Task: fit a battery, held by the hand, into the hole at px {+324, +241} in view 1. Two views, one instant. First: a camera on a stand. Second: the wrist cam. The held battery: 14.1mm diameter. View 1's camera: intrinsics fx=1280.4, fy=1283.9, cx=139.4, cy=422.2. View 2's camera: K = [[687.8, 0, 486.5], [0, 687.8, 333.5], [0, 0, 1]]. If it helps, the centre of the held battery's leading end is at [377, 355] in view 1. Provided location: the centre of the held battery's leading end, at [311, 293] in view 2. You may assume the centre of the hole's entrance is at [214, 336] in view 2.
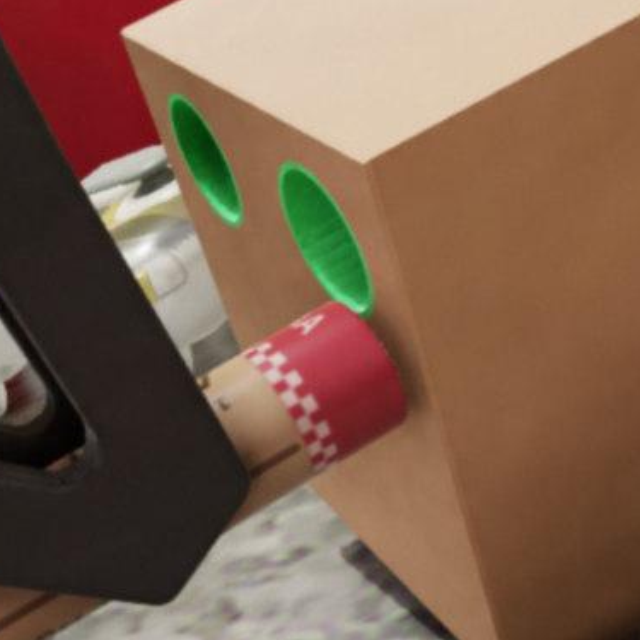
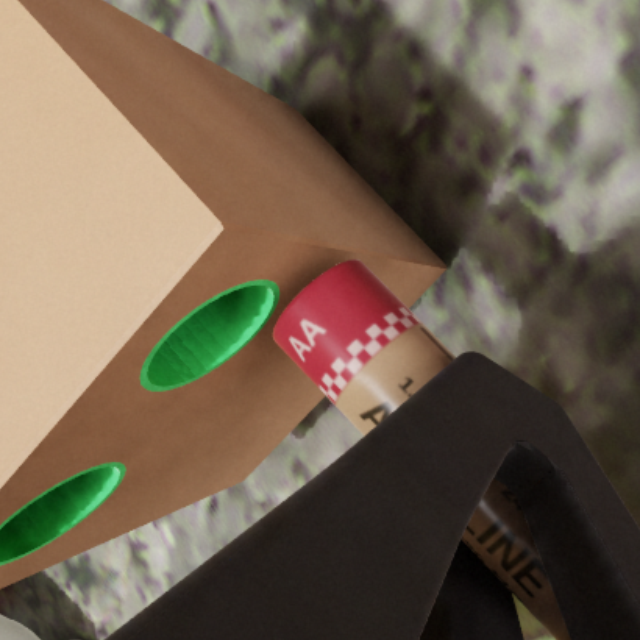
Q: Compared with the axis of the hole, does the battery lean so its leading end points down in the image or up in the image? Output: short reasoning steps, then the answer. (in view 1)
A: Leading end at [377, 355]
10 mm back along its center line: [292, 406]
If it were straight, that would be at [291, 404]
The difference has a component of 2.7 px down in the image
At about 10.21 px/mm, that's 2.7 / 10.21 = 0.3 mm
Its back end leans asin(0.3 / 10) = 2° that way, so its leading end points up in the image
So: Up
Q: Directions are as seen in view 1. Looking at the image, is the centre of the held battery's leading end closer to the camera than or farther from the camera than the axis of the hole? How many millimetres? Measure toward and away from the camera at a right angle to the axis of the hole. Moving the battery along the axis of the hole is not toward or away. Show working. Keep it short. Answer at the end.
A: View 1: leading end at [377, 355], hole at [324, 241]
View 2: leading end at [311, 293], hole at [214, 336]
Let g be the gap along the axis, d the offset away from view 1's camera, and s the offset downward in view 1
s ≈ 12.5 mm
In view 1 it looks 0.6 mm out along the axis: 0.95 g + 0.31 d - 0.02 s = 0.6
In view 2 it looks 11.8 mm across the axis (right is positive): -0.49 d + 0.87 s = 11.8
Solving: g = 1.5 mm, d = -1.9 mm
So: Closer, 1.9 mm
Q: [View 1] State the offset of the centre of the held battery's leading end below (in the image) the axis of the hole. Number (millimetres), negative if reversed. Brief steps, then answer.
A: Leading end at [377, 355], hole at [324, 241]
Gap along the axis ≈ 1.4 mm
Pushed straight in, it lands at [389, 349]
Its miss has a component of 125.7 px down in the image
Scale that way ≈ 10.03 px/mm
Offset = 125.7 / 10.03 = 12.5 mm
So: 12.5
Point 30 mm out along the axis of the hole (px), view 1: [62, 383]
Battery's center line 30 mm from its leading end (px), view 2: [484, 473]
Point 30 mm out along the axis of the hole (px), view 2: [396, 541]
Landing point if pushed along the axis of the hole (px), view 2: [304, 285]
